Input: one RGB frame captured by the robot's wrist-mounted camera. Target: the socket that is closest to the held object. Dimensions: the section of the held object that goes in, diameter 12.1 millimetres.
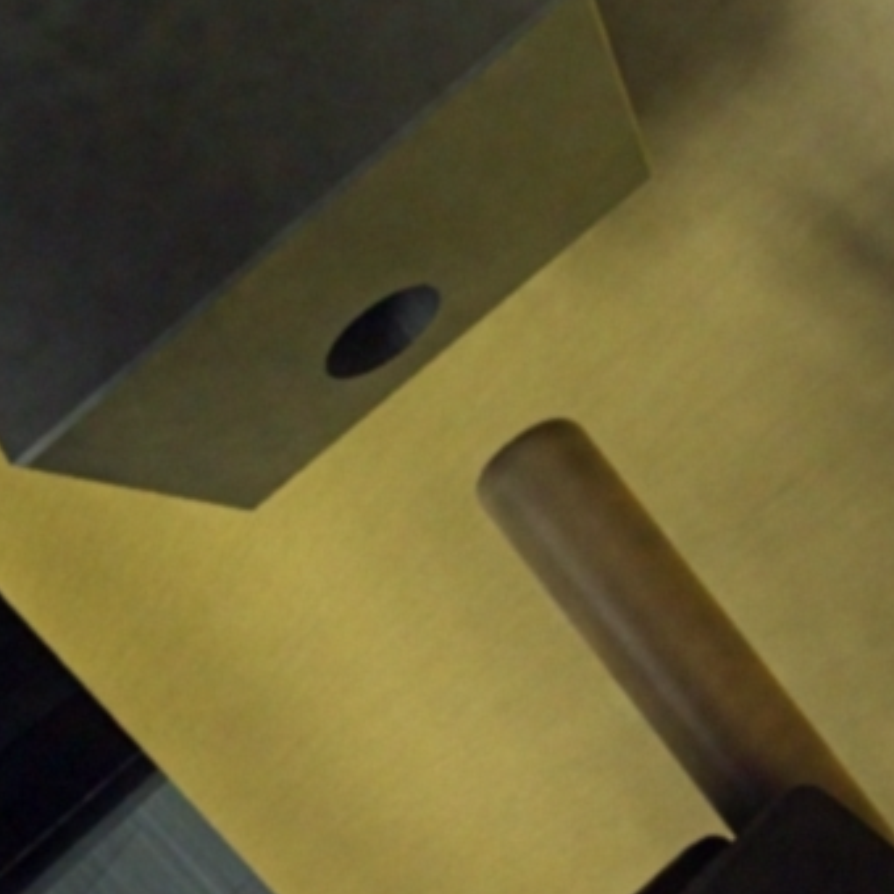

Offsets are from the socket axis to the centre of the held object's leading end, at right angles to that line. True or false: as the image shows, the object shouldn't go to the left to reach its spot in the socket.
False

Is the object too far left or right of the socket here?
right

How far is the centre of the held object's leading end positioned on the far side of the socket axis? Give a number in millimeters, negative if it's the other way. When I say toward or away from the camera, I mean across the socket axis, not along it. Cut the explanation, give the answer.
6.4

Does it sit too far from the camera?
Yes.

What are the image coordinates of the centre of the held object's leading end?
[517, 448]

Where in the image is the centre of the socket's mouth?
[383, 333]

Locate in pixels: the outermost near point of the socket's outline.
[365, 310]

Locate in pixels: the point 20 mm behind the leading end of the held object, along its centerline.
[652, 621]

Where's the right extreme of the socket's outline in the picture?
[439, 290]

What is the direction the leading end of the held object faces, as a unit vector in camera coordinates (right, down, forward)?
[-0.59, -0.75, 0.31]

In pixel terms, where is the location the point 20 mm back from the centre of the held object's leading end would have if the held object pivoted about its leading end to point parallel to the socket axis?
[652, 621]

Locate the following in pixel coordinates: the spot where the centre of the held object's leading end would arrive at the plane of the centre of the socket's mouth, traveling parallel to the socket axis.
[427, 332]
